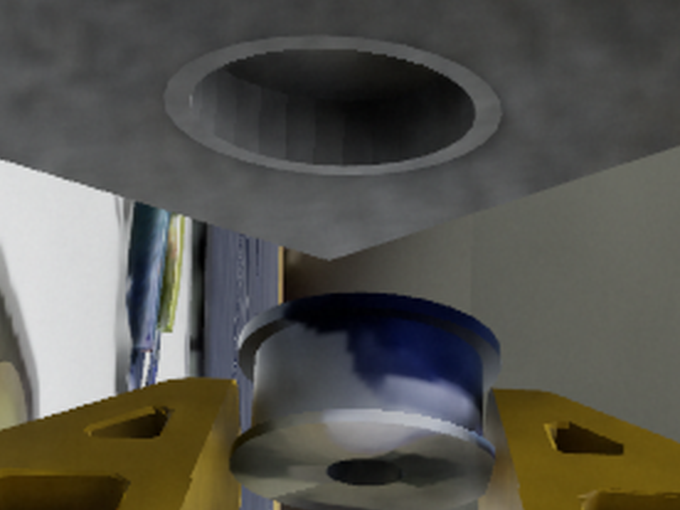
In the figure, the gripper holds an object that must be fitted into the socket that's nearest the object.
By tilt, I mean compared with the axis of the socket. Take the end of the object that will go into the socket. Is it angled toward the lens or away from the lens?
Away from the lens
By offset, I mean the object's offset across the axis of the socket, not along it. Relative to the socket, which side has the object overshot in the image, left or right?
Right
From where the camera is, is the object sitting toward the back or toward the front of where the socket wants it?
back
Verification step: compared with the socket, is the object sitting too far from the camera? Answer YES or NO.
YES
